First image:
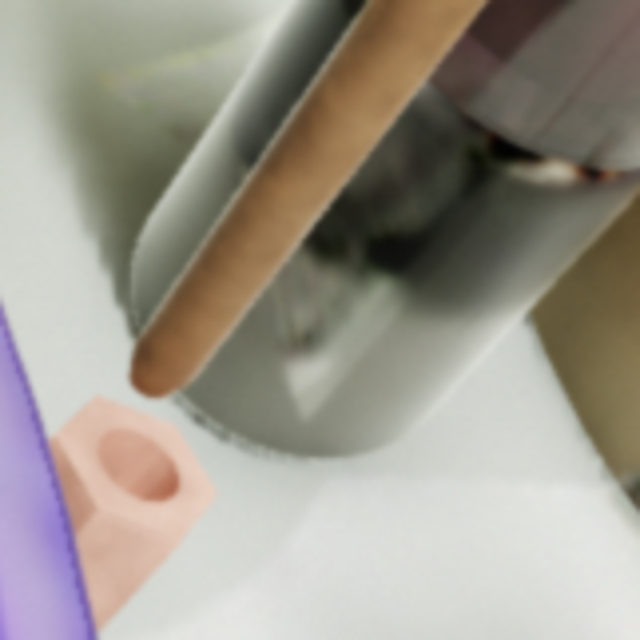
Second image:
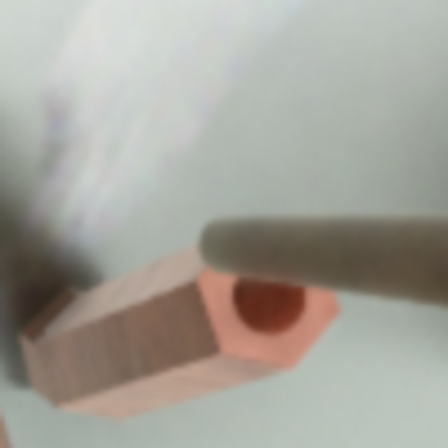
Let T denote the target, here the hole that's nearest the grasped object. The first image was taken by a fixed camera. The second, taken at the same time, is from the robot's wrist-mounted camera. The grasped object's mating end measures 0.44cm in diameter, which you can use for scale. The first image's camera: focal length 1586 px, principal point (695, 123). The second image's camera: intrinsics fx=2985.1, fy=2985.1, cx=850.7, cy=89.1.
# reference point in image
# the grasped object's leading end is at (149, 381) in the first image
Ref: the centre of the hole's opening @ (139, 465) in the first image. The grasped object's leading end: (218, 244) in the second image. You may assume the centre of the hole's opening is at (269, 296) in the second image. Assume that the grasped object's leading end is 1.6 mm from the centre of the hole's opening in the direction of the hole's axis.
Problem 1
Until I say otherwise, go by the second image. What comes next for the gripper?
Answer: Swing the grasped object's tail end 8.0° toward the top of the picture and 3.9° further from the camera, pivoting on its leading end. Shift the grasped object 4.5 mm toward the bottom of the picture and 2.6 mm further from the camera. Then guide it straight in.
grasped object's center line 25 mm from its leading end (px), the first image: (373, 75)
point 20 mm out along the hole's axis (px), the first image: (357, 217)
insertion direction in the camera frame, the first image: [-0.66, 0.71, 0.24]
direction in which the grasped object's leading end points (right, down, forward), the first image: [-0.60, 0.70, 0.38]
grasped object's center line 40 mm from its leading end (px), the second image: (438, 259)
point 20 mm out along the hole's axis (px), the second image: (376, 257)
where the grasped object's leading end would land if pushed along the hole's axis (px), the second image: (211, 247)
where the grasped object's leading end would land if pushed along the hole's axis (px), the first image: (133, 400)
